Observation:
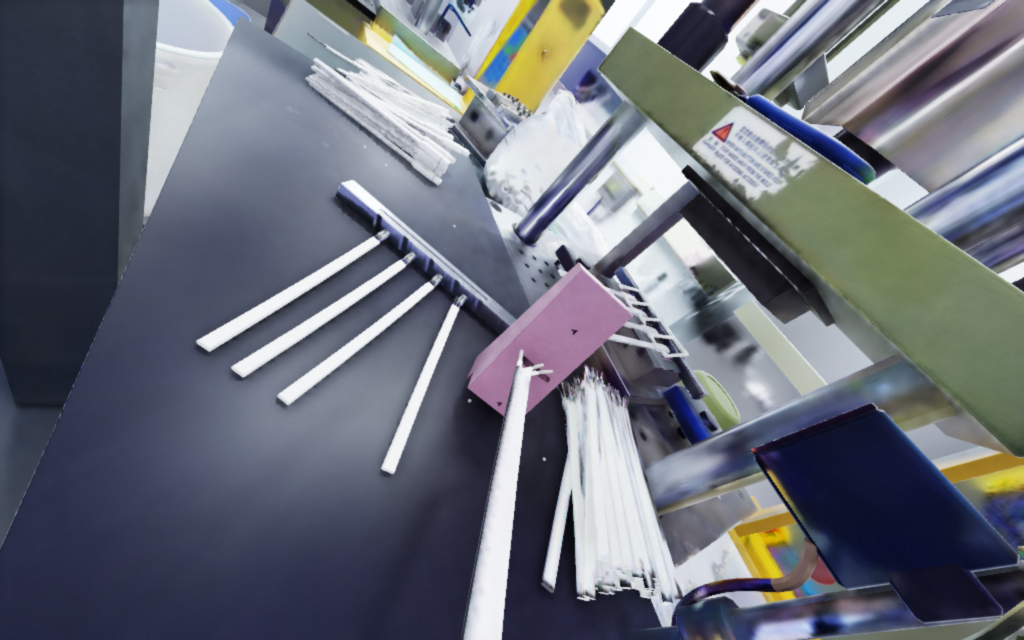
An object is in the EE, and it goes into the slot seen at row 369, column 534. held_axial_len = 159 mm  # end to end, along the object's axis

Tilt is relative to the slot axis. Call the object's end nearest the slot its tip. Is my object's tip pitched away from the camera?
No.
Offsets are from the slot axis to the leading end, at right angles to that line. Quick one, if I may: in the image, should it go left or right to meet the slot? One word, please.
left
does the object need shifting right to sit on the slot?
no
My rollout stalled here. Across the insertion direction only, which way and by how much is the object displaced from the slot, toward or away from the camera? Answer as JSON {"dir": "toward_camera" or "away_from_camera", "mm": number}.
{"dir": "toward_camera", "mm": 16.5}
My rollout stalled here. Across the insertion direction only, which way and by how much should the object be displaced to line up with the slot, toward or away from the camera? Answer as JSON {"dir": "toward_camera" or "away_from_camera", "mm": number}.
{"dir": "away_from_camera", "mm": 16.5}
